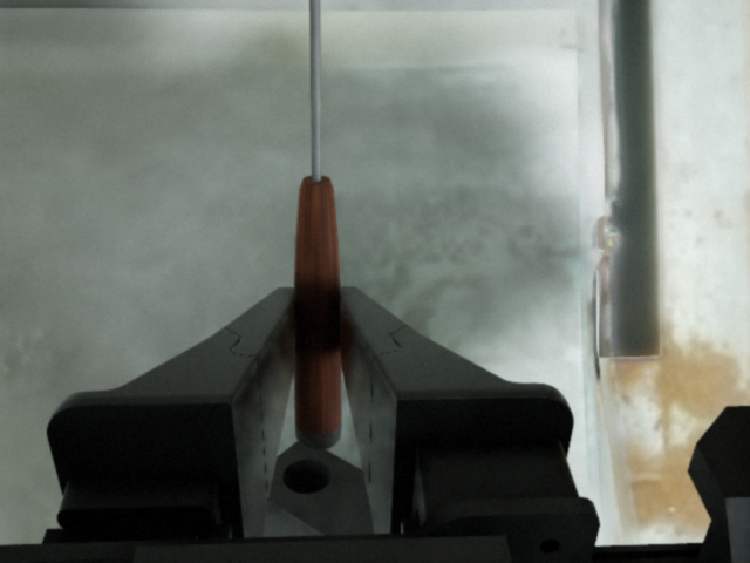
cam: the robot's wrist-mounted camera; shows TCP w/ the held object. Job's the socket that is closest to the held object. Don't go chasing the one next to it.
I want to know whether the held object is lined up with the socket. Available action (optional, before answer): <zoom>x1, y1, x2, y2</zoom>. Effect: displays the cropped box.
<zoom>140, 250, 410, 520</zoom>
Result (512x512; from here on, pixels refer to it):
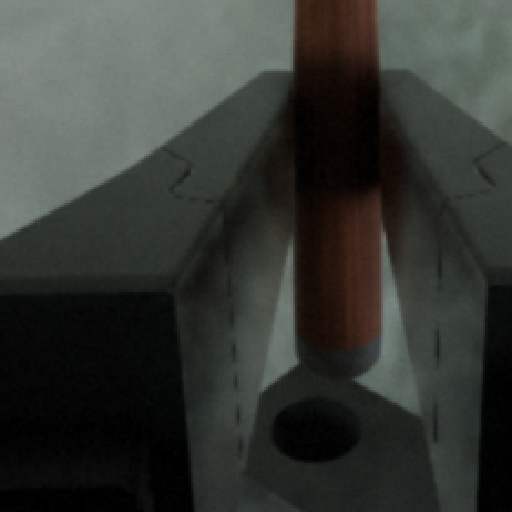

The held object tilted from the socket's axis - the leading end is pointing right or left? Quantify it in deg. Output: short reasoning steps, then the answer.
Leading end at (339, 359)
30 mm back along its center line: (337, 167)
If it were straight, that would be at (336, 174)
The difference has a component of 0.8 px right
At about 7.93 px/mm, that's 0.8 / 7.93 = 0.1 mm
Its back end leans asin(0.1 / 30) = 0° that way
Answer: 0 degrees

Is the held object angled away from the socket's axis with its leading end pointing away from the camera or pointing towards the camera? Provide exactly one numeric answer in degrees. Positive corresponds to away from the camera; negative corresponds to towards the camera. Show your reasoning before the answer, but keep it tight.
If it were straight, the held object would be seen about 50° from end-on
It's seen about 53° from end-on
Its back end leans 53 - 50 = 3° away from the camera, so its leading end points towards the camera
Answer: -3

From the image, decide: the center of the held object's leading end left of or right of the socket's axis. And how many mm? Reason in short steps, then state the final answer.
Leading end at (339, 359), socket at (316, 429)
Gap along the axis ≈ 12.4 mm
Pushed straight in, it lands at (339, 428)
Its miss has a component of 23.4 px right
Scale that way ≈ 7.21 px/mm
Offset = 23.4 / 7.21 = 3.2 mm
Answer: 3.2 mm right
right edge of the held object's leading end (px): (381, 358)
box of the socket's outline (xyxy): [270, 398, 362, 462]
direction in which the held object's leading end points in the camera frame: [-0.02, 0.89, 0.45]
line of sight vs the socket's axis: 47 degrees
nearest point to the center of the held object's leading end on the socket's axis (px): (314, 360)
